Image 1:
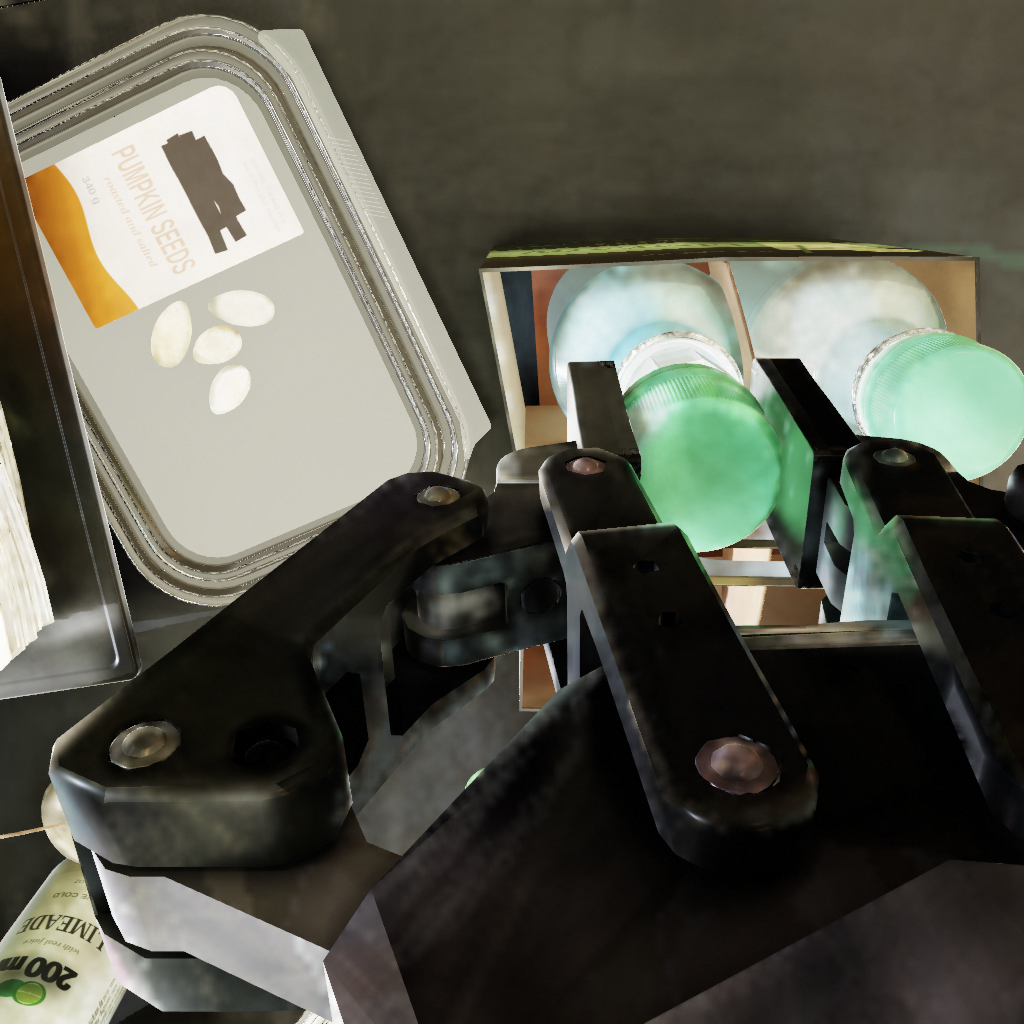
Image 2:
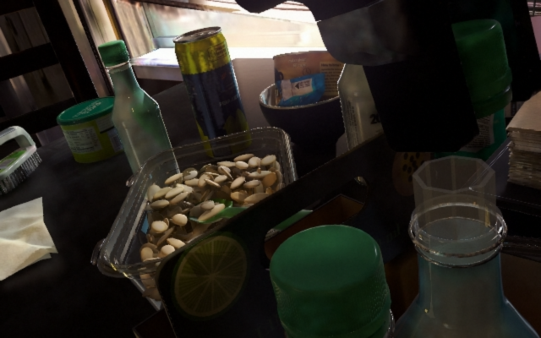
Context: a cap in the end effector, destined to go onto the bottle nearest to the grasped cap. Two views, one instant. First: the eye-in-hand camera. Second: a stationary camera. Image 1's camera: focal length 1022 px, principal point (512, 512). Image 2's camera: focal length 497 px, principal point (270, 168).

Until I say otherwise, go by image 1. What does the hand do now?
Tilt the cap's rear end 8° toward the top of the picture, pivoting on its leading end. Shift the cap 4.1 mm to the right. Then guide it straight on.
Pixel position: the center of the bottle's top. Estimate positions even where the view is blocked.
(690, 416)
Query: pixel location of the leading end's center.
(681, 435)
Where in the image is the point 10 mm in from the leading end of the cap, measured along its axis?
(692, 458)
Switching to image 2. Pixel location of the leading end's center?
(459, 107)
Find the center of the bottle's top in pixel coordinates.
(452, 173)
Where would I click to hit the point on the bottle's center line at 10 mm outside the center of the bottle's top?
(450, 139)
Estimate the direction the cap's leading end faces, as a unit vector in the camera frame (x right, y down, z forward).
[0.32, 0.89, 0.34]
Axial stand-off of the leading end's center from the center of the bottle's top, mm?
17.6 mm
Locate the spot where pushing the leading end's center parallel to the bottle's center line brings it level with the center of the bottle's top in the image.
(462, 167)
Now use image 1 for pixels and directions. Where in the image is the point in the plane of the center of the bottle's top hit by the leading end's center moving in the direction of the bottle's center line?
(668, 414)
